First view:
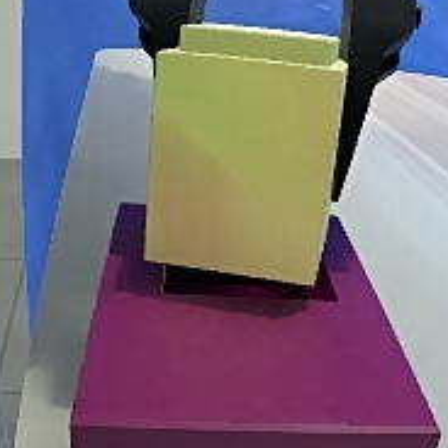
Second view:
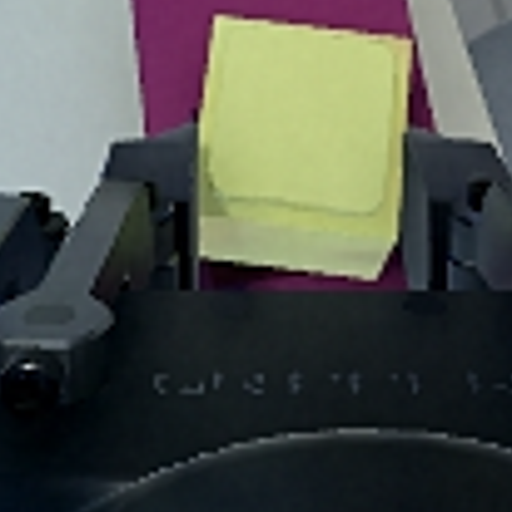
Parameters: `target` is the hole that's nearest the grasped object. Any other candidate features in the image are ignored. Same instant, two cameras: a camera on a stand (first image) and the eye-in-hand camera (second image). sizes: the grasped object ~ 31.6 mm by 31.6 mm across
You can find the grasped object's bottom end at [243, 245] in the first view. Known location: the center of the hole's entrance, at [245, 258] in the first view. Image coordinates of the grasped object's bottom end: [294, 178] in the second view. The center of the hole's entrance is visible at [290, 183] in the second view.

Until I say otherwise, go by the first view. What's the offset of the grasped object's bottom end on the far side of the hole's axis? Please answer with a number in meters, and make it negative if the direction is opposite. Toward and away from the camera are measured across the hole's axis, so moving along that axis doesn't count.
-0.0001
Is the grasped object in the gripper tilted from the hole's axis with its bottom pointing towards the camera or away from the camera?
towards
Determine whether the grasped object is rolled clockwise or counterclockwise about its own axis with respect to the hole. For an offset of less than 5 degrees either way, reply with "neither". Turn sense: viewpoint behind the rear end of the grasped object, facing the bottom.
clockwise
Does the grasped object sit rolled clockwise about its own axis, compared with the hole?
yes
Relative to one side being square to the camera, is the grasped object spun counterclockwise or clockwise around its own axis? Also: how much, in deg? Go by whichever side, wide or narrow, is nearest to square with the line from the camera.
clockwise, 8.7 degrees
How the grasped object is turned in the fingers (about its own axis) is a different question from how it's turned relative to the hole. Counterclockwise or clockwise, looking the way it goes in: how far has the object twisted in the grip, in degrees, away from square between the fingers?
clockwise, 7.1 degrees
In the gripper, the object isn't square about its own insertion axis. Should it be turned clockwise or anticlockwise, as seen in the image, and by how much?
anticlockwise, 7.1°
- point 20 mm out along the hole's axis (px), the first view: [255, 164]
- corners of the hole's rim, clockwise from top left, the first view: [166, 222], [311, 231], [338, 301], [162, 293]
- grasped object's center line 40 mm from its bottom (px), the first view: [263, 46]
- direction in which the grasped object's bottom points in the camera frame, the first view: [-0.10, 0.89, 0.45]
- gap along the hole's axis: 0.0028 m
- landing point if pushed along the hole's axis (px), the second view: [294, 182]
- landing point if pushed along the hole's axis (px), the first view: [241, 258]
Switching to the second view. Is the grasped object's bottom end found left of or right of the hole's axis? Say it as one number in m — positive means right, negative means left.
0.0007
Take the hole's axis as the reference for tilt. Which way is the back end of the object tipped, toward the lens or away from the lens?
Toward the lens
